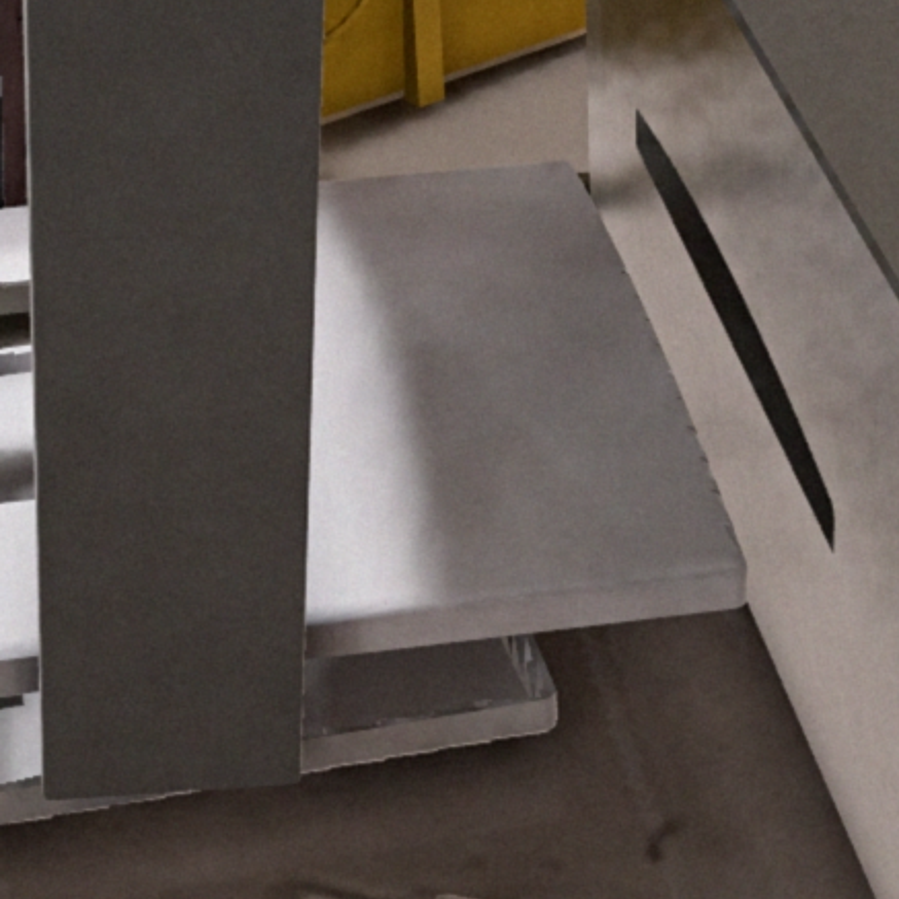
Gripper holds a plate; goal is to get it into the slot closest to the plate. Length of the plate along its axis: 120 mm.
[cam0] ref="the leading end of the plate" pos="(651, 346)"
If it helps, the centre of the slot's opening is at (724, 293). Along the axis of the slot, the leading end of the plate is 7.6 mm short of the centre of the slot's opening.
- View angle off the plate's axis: 79 degrees
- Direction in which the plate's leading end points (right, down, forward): [0.97, -0.10, 0.22]
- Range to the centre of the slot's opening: 31.1 cm
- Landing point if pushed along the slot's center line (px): (729, 337)
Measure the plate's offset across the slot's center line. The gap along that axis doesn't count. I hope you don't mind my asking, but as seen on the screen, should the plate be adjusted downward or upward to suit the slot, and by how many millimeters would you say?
Upward, 4.2 mm
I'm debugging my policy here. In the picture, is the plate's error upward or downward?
Downward
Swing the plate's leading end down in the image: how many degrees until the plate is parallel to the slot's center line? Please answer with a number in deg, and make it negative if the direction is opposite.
-1
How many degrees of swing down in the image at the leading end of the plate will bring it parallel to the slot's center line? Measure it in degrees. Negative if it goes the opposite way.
-1
